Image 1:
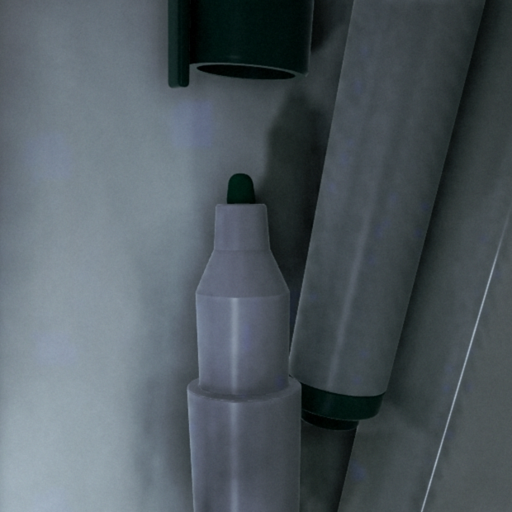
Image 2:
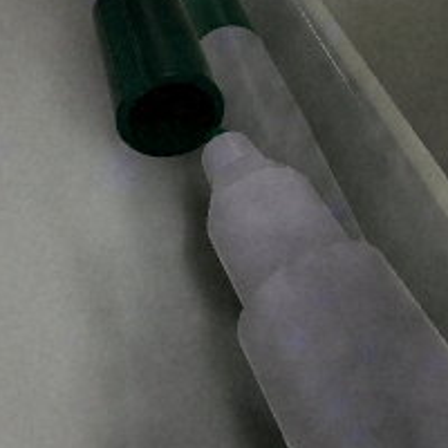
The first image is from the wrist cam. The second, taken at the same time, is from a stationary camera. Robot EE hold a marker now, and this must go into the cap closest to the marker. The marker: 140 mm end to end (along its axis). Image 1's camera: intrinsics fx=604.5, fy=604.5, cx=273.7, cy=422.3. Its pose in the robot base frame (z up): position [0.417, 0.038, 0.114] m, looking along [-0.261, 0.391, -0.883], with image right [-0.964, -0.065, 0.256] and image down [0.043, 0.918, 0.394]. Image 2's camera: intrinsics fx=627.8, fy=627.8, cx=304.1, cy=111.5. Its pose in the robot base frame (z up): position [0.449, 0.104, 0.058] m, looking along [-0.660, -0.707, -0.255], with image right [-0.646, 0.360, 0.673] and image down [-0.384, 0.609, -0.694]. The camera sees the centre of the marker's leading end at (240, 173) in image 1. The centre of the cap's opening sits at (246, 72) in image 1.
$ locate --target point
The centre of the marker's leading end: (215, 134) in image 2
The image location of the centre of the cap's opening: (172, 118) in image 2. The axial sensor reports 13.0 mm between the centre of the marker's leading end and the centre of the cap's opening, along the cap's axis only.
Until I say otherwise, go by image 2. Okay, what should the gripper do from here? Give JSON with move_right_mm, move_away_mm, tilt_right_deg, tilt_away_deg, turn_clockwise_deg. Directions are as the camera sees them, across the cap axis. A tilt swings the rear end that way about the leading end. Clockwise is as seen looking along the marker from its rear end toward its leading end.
{"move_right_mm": -5.0, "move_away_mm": 5.9, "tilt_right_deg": -6, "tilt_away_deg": 1, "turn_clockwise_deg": 0}
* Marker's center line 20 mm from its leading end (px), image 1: (243, 318)
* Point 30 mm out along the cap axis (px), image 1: (237, 286)
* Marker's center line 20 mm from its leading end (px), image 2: (274, 233)
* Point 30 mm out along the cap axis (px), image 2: (222, 266)
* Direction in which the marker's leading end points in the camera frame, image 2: [-0.45, -0.56, 0.70]
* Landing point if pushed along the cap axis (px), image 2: (193, 80)
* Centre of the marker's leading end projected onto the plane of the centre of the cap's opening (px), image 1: (245, 64)

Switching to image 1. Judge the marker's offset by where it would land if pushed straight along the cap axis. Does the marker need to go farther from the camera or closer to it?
Farther from the camera, by 7.7 mm.

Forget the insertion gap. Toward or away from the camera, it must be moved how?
Away from the camera
